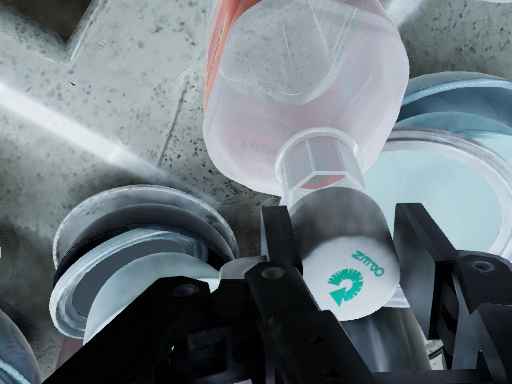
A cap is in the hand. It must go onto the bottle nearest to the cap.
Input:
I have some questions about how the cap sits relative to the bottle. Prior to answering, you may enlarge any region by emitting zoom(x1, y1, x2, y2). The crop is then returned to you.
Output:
zoom(230, 110, 440, 320)
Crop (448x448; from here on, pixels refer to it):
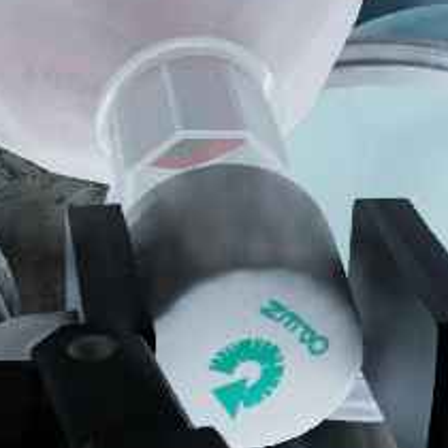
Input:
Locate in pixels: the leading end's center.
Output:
(218, 263)
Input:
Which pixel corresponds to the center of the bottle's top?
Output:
(205, 198)
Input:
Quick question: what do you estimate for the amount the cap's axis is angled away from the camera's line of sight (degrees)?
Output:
34°
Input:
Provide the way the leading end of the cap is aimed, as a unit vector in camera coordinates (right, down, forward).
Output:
[-0.04, -0.48, 0.87]
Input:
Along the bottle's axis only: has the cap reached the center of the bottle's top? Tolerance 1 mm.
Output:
No
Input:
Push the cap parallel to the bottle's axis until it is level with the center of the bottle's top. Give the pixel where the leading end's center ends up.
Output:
(198, 177)
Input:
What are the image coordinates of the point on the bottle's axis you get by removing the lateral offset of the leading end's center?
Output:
(226, 284)
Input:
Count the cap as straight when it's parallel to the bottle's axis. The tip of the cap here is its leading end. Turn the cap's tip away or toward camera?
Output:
toward
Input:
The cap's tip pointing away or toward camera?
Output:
away
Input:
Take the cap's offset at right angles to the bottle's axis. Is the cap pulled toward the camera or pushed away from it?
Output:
pulled
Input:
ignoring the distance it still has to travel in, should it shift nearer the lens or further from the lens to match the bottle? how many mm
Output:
further from the lens, 4 mm
